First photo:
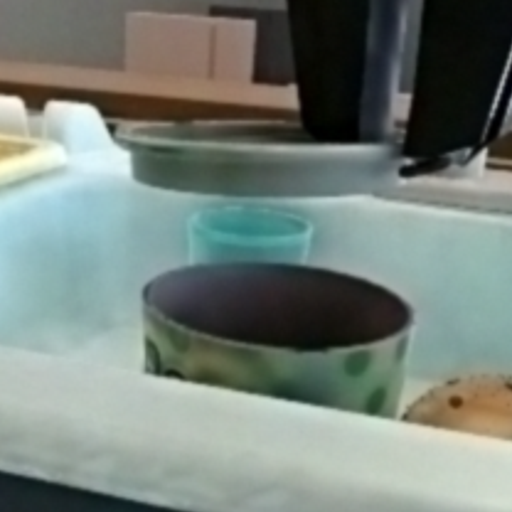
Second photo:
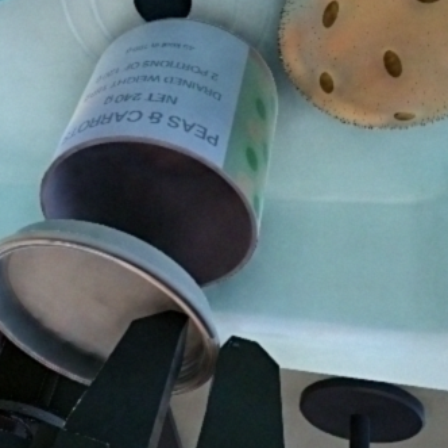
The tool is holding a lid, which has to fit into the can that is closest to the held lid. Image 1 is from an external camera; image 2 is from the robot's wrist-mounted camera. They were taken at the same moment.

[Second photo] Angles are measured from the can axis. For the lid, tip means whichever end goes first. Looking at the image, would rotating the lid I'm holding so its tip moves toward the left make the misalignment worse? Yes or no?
No
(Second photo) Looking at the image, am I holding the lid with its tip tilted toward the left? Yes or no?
No
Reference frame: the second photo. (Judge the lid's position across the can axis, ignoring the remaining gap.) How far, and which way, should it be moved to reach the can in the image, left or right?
4.4 mm right
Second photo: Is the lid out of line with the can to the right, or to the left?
left
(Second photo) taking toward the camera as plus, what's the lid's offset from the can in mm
-2.4 mm
